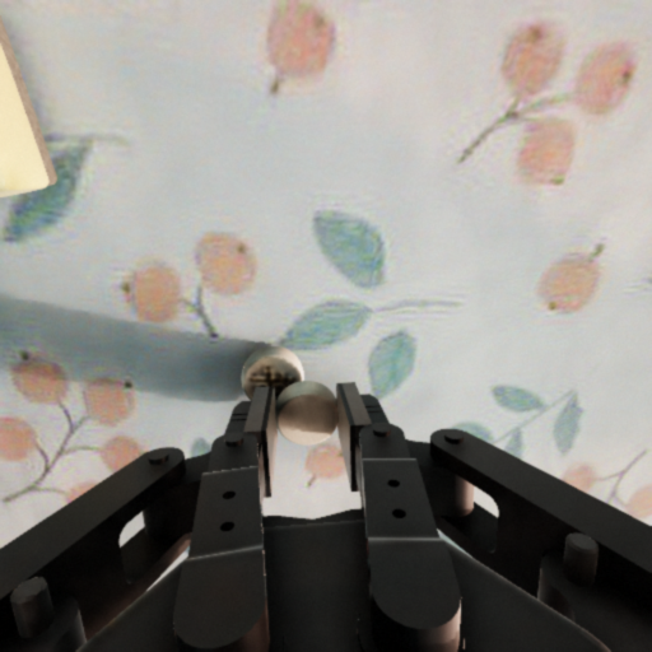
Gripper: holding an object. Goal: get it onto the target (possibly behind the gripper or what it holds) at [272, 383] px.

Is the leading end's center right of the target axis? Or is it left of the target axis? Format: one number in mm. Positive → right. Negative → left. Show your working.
Leading end at (306, 405), target at (272, 383)
Gap along the axis ≈ 2.1 mm
Pushed straight on, it lands at (306, 402)
Its miss has a component of 34.6 px right
Scale that way ≈ 2.54 px/mm
Offset = 34.6 / 2.54 = 13.6 mm
Answer: 13.6
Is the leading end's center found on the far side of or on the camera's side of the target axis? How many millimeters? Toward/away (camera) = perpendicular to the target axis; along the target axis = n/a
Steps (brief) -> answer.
Leading end at (306, 405), target at (272, 383)
Gap along the axis ≈ 2.1 mm
Pushed straight on, it lands at (306, 402)
Its miss has a component of 18.6 px away from the camera
Scale that way ≈ 2.23 px/mm
Offset = 18.6 / 2.23 = 8.3 mm
Answer: 8.3 mm to the far side
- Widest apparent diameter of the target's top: 62 px
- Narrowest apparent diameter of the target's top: 54 px
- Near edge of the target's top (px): (272, 355)
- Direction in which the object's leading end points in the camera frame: [-0.07, -0.41, 0.91]
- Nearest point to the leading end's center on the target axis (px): (272, 386)
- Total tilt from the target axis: 4°
